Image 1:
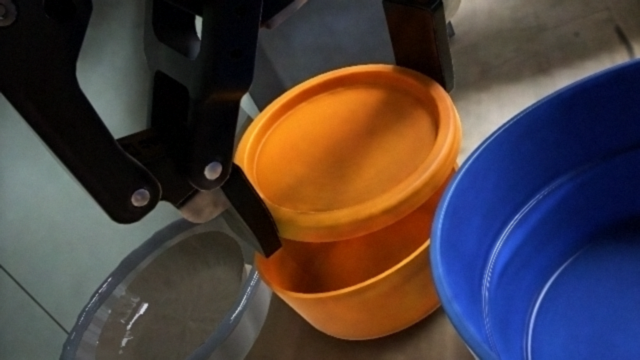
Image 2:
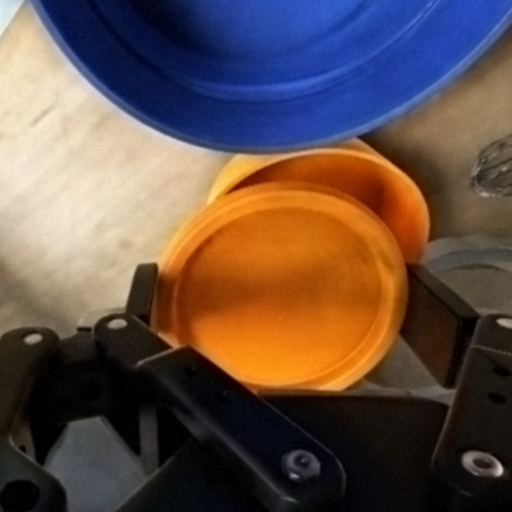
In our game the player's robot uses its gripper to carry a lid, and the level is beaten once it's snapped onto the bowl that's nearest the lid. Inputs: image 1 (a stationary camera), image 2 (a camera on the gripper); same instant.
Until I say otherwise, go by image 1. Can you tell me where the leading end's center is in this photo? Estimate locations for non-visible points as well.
x=343, y=148
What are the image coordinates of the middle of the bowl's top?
x=352, y=210
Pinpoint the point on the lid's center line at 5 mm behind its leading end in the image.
x=339, y=137
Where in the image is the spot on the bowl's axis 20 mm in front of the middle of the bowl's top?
x=327, y=163
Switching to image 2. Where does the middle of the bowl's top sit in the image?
x=308, y=249
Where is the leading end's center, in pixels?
x=277, y=299
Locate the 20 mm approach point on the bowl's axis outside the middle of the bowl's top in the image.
x=320, y=290
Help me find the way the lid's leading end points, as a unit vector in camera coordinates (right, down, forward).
[0.03, -0.39, 0.92]
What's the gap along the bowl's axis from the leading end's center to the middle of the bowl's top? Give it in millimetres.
16 mm
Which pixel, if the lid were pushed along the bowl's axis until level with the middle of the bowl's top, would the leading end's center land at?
x=271, y=266
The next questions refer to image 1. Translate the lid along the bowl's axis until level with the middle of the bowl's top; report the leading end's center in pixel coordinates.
x=362, y=184
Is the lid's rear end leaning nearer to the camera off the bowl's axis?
yes
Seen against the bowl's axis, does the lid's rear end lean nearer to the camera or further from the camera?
nearer
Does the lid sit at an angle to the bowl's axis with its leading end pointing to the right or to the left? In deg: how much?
5° left
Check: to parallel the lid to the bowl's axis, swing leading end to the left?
no
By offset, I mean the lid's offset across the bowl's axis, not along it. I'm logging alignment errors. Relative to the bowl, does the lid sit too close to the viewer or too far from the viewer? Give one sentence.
It sits too far from the viewer.
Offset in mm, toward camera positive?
-12 mm
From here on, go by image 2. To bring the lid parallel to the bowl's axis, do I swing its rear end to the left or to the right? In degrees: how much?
6° left
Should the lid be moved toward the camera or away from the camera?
toward the camera
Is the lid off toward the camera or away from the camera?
away from the camera
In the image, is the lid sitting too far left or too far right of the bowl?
Left
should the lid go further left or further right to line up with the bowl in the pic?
further right
